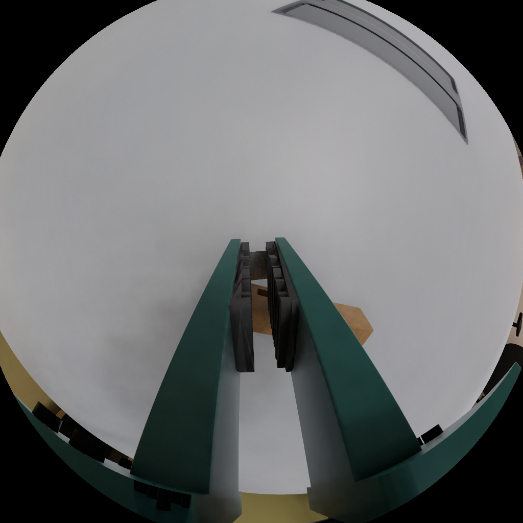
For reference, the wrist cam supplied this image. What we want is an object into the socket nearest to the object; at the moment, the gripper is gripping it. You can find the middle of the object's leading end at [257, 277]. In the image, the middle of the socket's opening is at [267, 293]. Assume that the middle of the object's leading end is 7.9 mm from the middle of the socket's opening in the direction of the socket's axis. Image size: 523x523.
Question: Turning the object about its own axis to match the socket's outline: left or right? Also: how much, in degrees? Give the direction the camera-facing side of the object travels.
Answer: left, 12 degrees

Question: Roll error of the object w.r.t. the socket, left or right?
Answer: right

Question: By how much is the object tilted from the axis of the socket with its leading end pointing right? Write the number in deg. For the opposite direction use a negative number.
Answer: 16

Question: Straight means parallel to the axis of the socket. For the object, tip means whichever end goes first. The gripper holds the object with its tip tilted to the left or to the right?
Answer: The tip is tilted to the right.

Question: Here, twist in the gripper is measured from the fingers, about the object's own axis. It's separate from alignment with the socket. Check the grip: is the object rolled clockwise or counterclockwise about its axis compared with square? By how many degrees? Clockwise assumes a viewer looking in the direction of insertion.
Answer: counterclockwise, 9 degrees

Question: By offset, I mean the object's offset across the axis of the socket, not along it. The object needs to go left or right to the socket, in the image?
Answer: Right

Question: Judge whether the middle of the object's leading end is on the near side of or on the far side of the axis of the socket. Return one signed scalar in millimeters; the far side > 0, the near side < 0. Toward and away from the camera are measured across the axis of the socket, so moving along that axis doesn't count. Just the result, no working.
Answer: -1.8

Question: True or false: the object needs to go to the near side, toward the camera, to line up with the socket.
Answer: False

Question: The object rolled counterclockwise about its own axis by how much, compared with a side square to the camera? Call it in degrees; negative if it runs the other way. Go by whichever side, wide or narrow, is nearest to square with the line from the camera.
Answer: 10
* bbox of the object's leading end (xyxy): [247, 273, 268, 280]
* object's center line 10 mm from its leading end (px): [256, 256]
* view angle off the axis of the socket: 58 degrees
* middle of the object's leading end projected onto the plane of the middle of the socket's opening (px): [253, 291]
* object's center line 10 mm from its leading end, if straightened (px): [263, 257]
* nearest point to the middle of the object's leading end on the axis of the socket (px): [272, 280]
